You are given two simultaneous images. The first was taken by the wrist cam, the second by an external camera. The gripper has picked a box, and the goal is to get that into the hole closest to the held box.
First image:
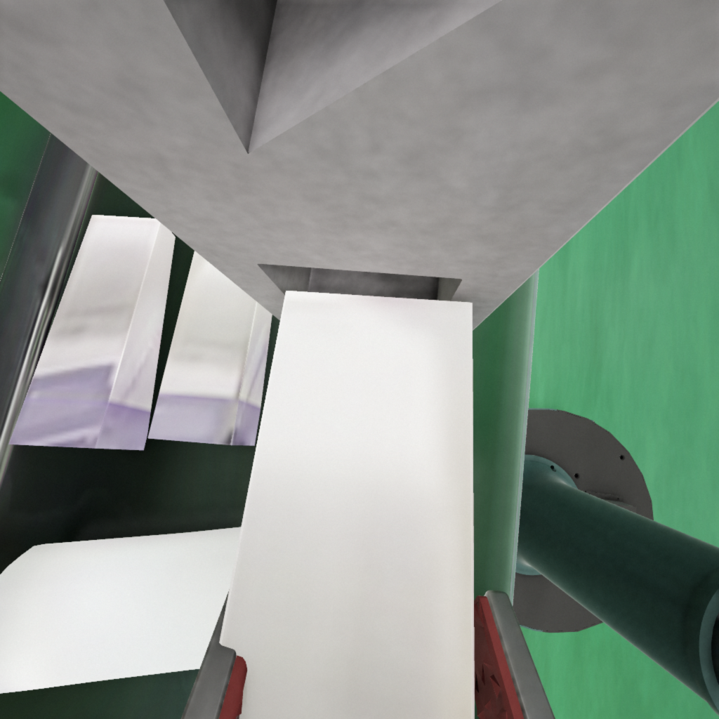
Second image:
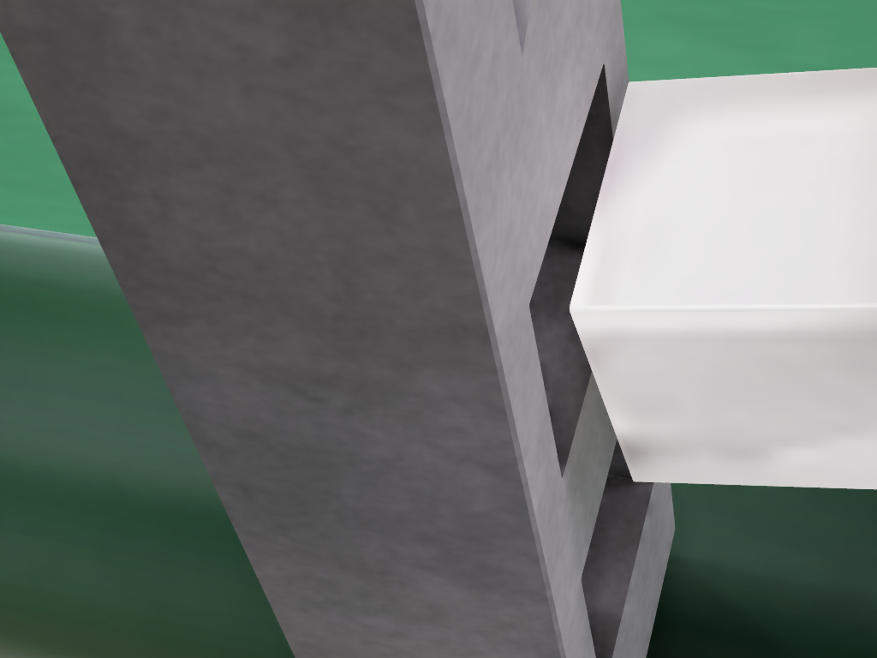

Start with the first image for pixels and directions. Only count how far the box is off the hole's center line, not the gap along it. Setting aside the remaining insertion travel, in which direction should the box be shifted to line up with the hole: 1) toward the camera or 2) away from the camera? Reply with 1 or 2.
1
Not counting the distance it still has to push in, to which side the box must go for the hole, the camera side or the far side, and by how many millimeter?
To the camera side, 6.5 mm.
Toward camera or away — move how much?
6.5 mm toward the camera.
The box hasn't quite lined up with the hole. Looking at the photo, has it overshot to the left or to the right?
It has overshot to the right.
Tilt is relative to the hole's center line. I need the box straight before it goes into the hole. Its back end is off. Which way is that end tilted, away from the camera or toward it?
Toward the camera.
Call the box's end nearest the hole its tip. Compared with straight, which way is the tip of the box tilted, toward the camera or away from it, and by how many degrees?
Away from the camera, 9°
